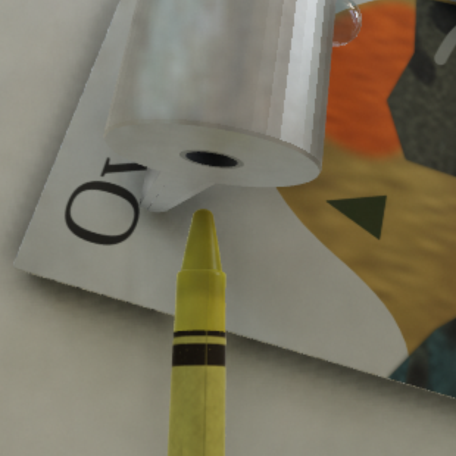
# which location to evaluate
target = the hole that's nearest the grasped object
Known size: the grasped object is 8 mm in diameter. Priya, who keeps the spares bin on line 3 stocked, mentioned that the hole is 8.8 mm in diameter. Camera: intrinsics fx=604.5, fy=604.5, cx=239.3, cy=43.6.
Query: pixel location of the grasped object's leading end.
(203, 209)

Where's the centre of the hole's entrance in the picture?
(211, 159)

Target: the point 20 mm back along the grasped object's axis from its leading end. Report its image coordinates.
(199, 341)

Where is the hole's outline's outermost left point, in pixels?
(185, 155)

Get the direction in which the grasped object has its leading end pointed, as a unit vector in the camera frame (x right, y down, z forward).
[0.00, -0.86, 0.51]

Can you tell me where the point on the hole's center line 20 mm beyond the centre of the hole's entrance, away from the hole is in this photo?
(190, 287)

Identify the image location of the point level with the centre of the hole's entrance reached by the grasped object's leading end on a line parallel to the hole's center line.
(210, 165)

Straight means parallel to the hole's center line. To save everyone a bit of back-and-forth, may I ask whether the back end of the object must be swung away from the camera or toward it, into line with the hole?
Away

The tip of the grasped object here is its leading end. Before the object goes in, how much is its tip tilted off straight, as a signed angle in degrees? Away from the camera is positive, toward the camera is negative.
+5.9°

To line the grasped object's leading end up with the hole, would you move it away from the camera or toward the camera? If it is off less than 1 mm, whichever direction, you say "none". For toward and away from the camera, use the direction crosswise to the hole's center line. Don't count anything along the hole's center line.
Toward
